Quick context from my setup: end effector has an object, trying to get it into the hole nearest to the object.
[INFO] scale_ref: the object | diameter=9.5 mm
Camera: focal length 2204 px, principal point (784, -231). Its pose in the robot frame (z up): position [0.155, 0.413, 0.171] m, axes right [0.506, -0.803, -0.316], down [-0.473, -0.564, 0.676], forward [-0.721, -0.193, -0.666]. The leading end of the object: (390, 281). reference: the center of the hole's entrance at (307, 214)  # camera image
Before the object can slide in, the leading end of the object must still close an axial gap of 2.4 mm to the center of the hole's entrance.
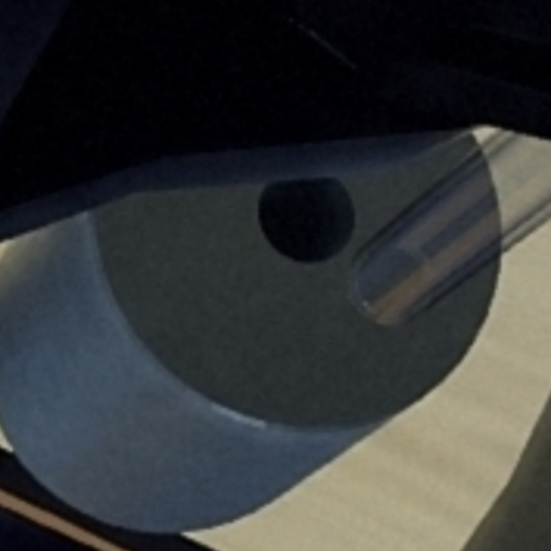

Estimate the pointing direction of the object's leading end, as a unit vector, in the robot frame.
[-0.99, -0.04, -0.10]
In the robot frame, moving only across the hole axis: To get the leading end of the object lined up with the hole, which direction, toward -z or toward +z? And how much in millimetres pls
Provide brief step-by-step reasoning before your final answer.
Move to the right ≈ -9.2 mm, along [0.00, -0.93, -0.37]
Move toward the bottom of the picture ≈ -6.5 mm, along [0.00, -0.37, 0.93]
z: -9.2 × -0.37 + -6.5 × 0.93 = -2.6 mm
Answer: 2.6 mm -z
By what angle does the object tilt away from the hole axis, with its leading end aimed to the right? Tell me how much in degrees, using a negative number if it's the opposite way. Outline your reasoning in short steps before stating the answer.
Leading end at (390, 281)
30 mm back along its center line: (483, 206)
If it were straight, that would be at (507, 185)
The difference has a component of 21.6 px to the left
At about 9.78 px/mm, that's 21.6 / 9.78 = 2.2 mm
Its tail end leans asin(2.2 / 30) = 4° that way, so its leading end points to the right
Answer: 4
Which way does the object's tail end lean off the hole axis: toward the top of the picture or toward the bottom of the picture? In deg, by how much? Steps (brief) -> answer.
Leading end at (390, 281)
30 mm back along its center line: (483, 206)
If it were straight, that would be at (507, 185)
The difference has a component of 24.2 px toward the bottom of the picture
At about 9.84 px/mm, that's 24.2 / 9.84 = 2.5 mm
Its tail end leans asin(2.5 / 30) = 5° that way, so its leading end points toward the top of the picture
Answer: 5° down
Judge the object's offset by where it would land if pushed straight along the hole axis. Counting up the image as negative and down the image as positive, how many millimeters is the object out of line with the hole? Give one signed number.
+6.5 mm
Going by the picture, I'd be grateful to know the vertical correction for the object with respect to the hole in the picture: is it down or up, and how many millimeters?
Up, 6.5 mm
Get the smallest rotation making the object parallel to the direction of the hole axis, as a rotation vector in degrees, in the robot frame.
[0, 6, -2]
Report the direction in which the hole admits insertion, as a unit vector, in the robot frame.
[-1.00, 0.00, 0.00]
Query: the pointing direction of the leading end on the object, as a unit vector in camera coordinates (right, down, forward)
[-0.44, 0.42, 0.79]
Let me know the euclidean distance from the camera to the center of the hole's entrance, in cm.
24.6 cm
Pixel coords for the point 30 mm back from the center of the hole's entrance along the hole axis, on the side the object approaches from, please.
(415, 112)
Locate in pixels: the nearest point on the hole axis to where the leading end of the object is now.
(314, 206)
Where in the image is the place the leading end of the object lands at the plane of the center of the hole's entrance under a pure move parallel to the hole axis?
(381, 287)
